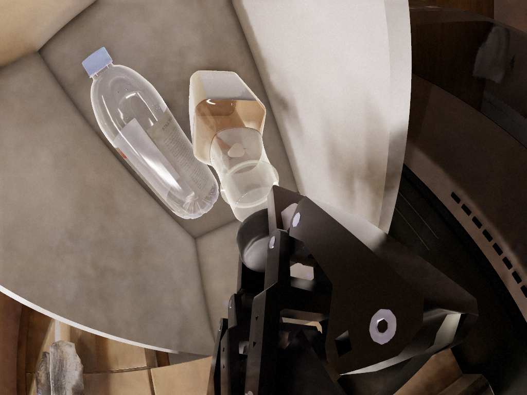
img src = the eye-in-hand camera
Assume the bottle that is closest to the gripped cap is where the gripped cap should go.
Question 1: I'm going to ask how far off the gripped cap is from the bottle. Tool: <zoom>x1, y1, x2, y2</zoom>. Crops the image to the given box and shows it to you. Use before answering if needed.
<zoom>210, 150, 320, 260</zoom>
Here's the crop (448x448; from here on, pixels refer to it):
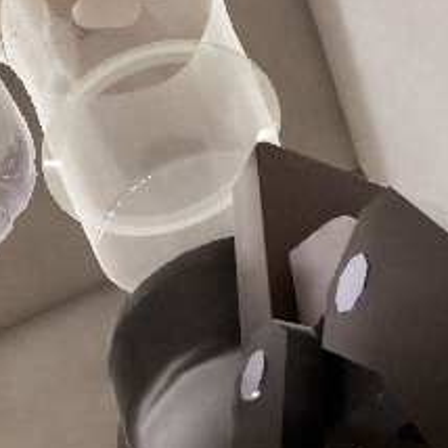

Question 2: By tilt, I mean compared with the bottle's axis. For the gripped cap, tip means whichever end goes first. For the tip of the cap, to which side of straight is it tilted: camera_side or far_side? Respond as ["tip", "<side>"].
["tip", "far_side"]

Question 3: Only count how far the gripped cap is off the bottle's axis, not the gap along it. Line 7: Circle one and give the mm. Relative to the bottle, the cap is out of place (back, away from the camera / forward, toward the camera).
Back, away from the camera, 8.2 mm

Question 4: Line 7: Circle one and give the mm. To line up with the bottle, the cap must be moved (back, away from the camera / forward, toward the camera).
Forward, toward the camera, 8.2 mm

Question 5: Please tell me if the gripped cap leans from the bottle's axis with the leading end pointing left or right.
Right

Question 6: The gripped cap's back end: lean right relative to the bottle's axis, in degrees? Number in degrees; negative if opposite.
-4
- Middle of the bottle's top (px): (200, 231)
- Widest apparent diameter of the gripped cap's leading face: 277 px
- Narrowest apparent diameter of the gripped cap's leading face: 182 px
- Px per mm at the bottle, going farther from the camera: 4.5
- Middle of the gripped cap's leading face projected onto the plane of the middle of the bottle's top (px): (216, 263)
